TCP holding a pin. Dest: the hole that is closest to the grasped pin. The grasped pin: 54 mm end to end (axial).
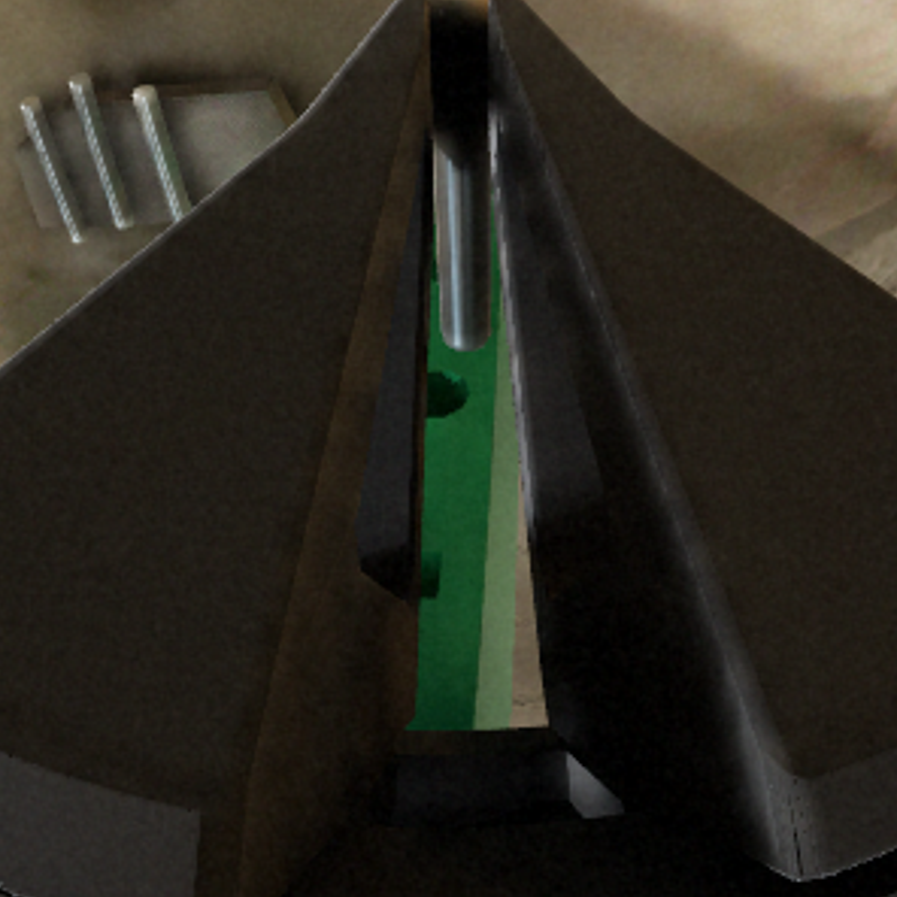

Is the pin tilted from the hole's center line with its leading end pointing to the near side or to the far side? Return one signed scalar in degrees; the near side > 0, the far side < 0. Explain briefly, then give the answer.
If it were straight, the pin would be seen about 46° from end-on
It's seen about 45° from end-on
Its tail end leans 46 - 45 = 1° to the near side, so its leading end points to the far side
=> -1
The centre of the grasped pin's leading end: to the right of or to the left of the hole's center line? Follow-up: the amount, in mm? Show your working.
Leading end at (466, 339), hole at (437, 393)
Gap along the axis ≈ 21.0 mm
Pushed straight in, it lands at (482, 423)
Its miss has a component of 37.8 px right
Scale that way ≈ 5.85 px/mm
Offset = 37.8 / 5.85 = 6.5 mm
=> 6.5 mm right
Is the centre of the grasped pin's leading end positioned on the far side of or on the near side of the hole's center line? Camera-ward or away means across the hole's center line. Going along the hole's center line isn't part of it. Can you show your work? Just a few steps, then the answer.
Leading end at (466, 339), hole at (437, 393)
Gap along the axis ≈ 21.0 mm
Pushed straight in, it lands at (482, 423)
Its miss has a component of 38.1 px to the near side
Scale that way ≈ 4.19 px/mm
Offset = 38.1 / 4.19 = 9.1 mm
=> Near side
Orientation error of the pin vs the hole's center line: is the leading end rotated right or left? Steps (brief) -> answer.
Leading end at (466, 339)
50 mm back along its center line: (458, 25)
If it were straight, that would be at (412, 26)
The difference has a component of 45.4 px right
At about 8.53 px/mm, that's 45.4 / 8.53 = 5.3 mm
Its tail end leans asin(5.3 / 50) = 6° that way, so its leading end points left
=> Left
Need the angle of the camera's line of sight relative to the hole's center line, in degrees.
42
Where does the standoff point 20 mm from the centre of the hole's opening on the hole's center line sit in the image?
(418, 314)
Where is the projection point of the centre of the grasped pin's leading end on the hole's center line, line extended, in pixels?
(417, 309)
